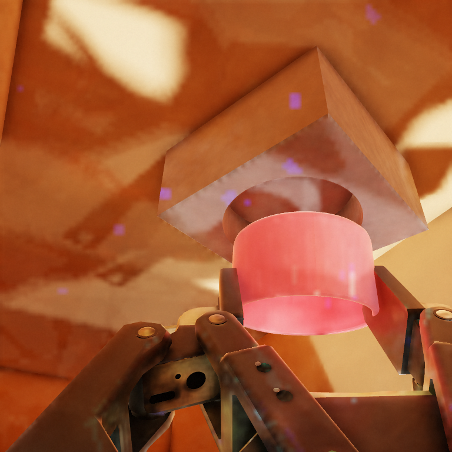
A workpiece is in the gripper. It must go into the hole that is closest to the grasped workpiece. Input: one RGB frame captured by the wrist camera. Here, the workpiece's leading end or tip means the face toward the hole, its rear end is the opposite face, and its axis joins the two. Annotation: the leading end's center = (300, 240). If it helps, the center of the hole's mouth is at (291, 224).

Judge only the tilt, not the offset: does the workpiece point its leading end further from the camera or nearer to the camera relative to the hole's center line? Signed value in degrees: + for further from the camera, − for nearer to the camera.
-9.7
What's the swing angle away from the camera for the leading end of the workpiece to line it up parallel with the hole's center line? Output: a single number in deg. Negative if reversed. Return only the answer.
+9.7
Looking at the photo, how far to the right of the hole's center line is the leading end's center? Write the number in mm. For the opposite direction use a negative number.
+3.0
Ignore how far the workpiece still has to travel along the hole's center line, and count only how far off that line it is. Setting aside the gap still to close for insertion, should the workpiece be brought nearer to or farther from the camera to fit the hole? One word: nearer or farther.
nearer
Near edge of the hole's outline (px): (287, 177)
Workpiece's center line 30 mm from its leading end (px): (302, 314)
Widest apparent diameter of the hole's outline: 141 px
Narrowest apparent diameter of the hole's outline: 85 px
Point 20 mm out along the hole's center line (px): (295, 267)
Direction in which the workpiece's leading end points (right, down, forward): [0.05, -0.89, 0.46]
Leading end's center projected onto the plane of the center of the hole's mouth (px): (299, 227)
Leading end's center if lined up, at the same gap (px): (292, 237)
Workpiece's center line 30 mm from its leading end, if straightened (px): (307, 309)
